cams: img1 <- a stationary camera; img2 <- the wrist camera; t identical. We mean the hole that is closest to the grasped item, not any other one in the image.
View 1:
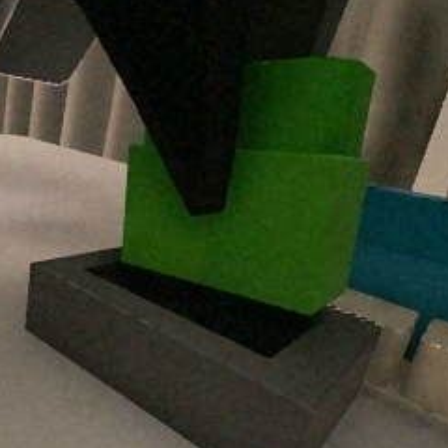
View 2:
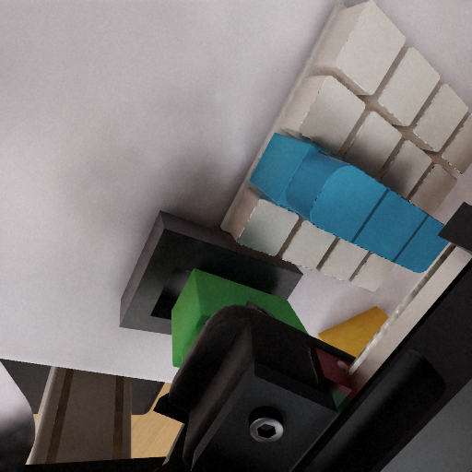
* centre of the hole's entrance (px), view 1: (193, 295)
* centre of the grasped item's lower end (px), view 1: (225, 276)
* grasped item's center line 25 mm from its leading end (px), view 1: (236, 194)
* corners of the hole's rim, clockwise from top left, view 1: (82, 269), (146, 255), (316, 324), (270, 359)
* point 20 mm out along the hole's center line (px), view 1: (207, 233)
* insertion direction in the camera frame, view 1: [-0.15, 0.94, 0.31]
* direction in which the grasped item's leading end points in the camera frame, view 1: [-0.07, 0.97, 0.24]
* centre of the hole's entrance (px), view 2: (214, 303)
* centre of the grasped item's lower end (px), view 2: (232, 305)
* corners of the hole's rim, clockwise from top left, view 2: (174, 266), (272, 292), (247, 333), (149, 316)
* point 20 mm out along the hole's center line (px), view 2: (224, 327)
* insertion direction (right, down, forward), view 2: [-0.31, -0.44, 0.84]
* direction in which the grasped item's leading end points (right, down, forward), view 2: [-0.21, -0.40, 0.89]
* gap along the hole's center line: 7.5 mm
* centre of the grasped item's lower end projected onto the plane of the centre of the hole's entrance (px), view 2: (228, 297)
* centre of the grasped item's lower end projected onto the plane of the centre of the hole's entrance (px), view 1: (220, 298)
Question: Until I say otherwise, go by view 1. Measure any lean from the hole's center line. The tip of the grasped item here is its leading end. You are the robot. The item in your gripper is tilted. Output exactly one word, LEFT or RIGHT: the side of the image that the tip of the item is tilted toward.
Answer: RIGHT
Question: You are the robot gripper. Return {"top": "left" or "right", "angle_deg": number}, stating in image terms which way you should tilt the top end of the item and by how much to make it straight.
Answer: {"top": "right", "angle_deg": 6}
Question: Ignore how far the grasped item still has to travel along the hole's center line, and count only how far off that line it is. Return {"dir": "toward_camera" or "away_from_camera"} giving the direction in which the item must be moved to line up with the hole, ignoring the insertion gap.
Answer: {"dir": "toward_camera"}
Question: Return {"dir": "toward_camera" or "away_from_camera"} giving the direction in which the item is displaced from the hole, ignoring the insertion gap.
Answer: {"dir": "away_from_camera"}
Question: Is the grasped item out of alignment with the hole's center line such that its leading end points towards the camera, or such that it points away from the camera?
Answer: towards
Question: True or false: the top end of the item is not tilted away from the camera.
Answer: False
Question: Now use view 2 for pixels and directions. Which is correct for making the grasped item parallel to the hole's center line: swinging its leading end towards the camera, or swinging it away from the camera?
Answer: towards
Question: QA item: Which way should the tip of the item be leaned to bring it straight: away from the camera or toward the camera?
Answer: The tip should be leaned 5° toward the camera.
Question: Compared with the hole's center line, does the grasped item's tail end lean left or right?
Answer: left
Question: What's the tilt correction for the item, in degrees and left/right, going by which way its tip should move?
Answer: 4° left
